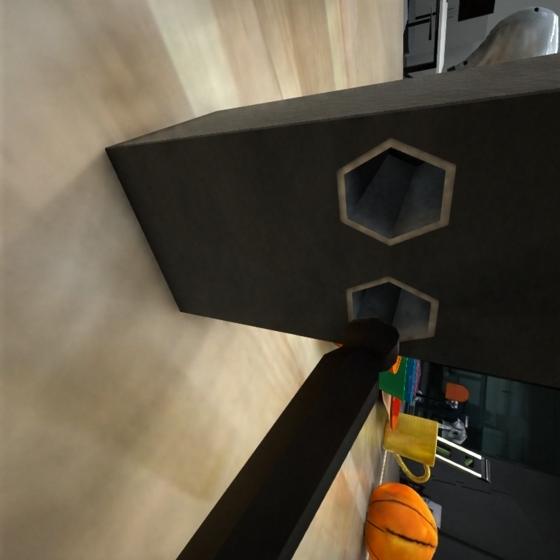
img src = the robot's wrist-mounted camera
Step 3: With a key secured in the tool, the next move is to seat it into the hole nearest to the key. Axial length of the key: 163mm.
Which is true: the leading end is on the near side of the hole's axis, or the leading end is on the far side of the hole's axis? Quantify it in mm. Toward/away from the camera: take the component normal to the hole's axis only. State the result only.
2.1 mm to the near side
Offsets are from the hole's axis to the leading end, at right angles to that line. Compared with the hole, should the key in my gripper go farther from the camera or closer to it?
It should go farther from the camera.
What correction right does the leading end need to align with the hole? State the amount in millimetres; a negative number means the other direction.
0.8
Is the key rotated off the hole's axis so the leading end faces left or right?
Right
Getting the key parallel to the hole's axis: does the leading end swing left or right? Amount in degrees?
12° left
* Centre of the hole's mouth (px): (389, 312)
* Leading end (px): (380, 327)
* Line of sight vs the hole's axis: 42°
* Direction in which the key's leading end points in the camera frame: [0.60, -0.57, 0.56]
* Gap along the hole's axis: 7.0 mm
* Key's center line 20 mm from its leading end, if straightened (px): (350, 431)
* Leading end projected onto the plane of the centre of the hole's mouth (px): (387, 303)
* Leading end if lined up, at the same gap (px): (382, 337)
